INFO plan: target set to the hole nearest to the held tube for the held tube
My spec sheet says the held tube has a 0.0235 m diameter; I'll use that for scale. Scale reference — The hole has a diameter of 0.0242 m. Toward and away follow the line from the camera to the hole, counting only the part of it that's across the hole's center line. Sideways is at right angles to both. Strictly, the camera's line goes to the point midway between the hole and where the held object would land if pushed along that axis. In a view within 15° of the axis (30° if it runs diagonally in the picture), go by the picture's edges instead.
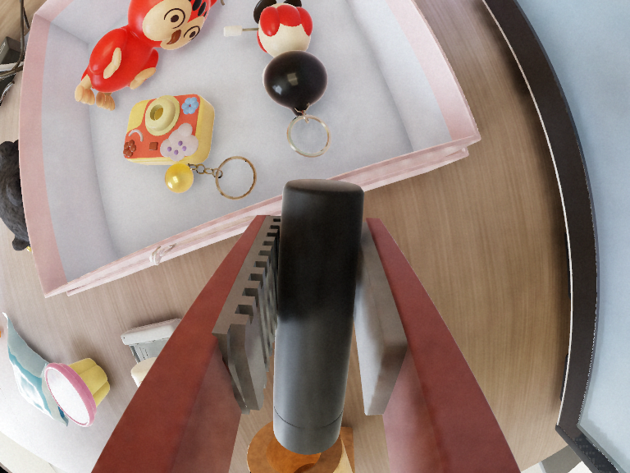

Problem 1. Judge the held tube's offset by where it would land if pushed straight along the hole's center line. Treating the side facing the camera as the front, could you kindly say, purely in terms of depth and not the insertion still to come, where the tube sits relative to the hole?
In front of it

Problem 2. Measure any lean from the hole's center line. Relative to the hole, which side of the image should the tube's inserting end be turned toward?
Right

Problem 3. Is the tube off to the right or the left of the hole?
It's off to the right.

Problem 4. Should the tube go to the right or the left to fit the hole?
It should go to the left.

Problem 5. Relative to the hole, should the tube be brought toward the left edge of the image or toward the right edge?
It should be brought toward the left edge.

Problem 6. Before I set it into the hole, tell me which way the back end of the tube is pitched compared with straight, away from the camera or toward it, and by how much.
Toward the camera by 7°

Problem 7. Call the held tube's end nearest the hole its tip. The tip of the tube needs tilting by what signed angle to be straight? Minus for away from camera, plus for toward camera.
+7°

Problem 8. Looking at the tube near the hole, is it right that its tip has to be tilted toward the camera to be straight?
Yes
